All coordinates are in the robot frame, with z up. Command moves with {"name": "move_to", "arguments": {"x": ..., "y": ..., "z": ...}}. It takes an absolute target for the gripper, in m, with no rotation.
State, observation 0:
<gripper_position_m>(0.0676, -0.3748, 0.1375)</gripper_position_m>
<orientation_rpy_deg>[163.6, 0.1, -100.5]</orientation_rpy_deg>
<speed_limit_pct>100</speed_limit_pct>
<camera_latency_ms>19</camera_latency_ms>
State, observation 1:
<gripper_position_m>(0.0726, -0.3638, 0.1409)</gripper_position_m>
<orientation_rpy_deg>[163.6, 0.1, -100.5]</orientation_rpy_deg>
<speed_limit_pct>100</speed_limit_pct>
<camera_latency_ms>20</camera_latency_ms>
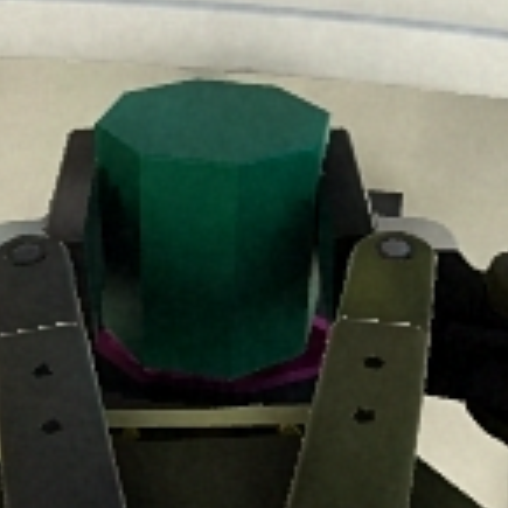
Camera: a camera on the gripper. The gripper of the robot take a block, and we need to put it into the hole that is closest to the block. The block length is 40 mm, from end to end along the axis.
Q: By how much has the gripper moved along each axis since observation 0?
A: (0.0050, 0.0110, 0.0034)
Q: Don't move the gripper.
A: {"name": "move_to", "arguments": {"x": 0.0726, "y": -0.3638, "z": 0.1409}}
